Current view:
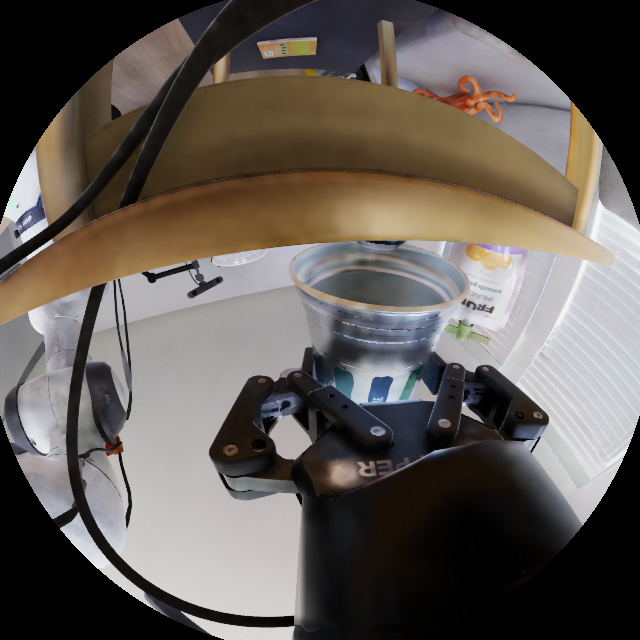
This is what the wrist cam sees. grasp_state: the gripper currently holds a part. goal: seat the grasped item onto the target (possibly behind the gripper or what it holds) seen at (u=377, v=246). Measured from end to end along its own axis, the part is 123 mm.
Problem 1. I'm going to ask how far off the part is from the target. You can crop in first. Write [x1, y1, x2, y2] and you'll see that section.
[210, 150, 500, 440]
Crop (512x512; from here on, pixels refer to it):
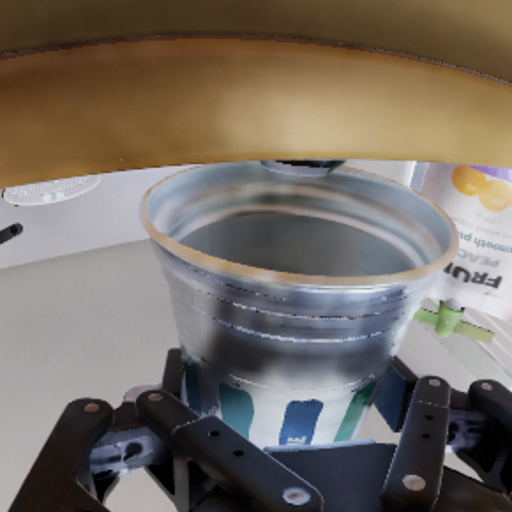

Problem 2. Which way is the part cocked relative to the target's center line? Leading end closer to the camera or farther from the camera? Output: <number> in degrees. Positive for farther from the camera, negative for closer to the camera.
+2

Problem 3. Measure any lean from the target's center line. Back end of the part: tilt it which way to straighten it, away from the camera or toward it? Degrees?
Away from the camera, 2°

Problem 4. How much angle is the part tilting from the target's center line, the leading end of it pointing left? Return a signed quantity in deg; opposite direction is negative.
+2

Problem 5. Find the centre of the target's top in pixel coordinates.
(294, 170)

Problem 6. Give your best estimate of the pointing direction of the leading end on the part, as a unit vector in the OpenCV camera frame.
[-0.03, -0.83, -0.56]

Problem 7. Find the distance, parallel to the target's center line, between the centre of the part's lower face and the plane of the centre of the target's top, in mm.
7.2 mm

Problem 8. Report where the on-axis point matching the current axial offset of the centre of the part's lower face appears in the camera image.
(292, 193)

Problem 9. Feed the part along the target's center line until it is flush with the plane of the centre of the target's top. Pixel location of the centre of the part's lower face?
(303, 173)
